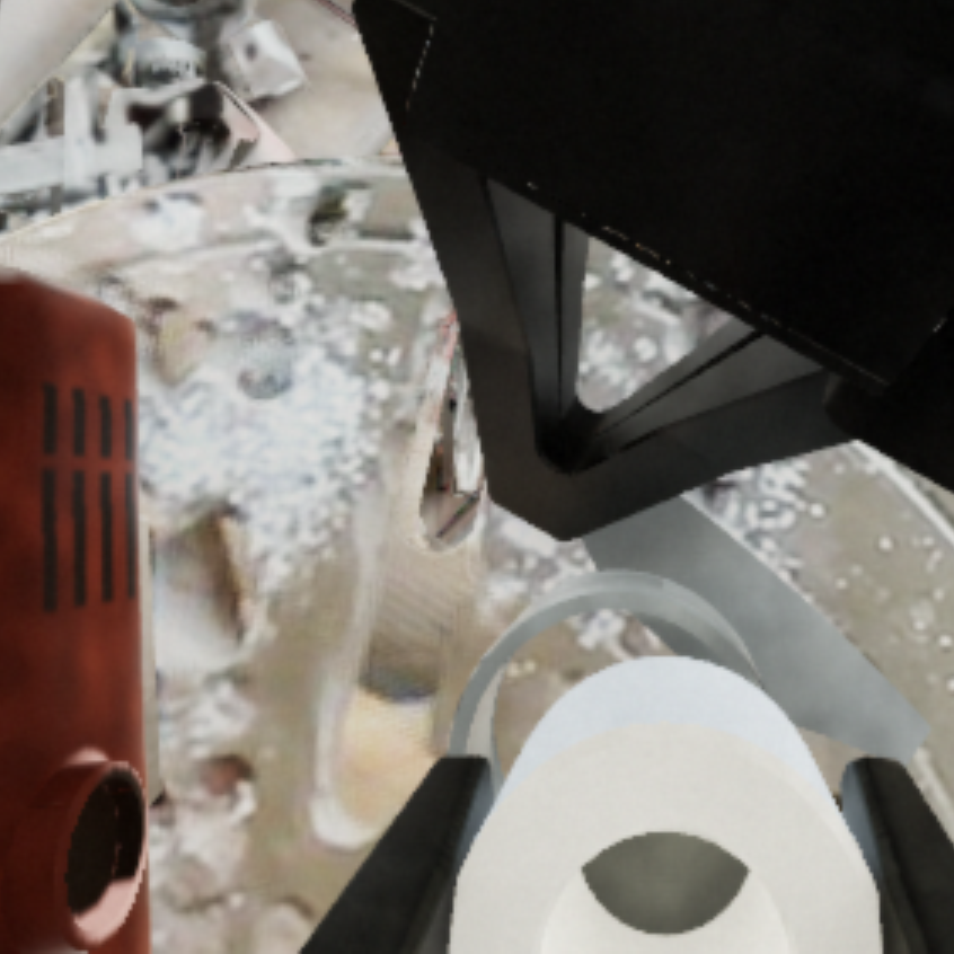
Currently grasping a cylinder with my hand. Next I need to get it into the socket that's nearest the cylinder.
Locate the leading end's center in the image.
x=665, y=827
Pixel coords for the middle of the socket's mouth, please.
x=613, y=769
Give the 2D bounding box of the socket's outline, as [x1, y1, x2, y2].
[464, 609, 761, 938]
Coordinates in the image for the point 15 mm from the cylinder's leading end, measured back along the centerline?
x=665, y=884
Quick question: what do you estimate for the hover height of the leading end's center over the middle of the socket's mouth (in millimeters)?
9.4 mm
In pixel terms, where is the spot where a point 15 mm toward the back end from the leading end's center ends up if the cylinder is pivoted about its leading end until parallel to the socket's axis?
x=666, y=887
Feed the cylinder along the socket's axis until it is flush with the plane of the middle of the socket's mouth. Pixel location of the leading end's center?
x=664, y=797
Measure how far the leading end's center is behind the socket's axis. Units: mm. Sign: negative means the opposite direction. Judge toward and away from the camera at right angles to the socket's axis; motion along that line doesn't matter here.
2.6
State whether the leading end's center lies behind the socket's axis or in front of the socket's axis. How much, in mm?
Behind, 2.6 mm
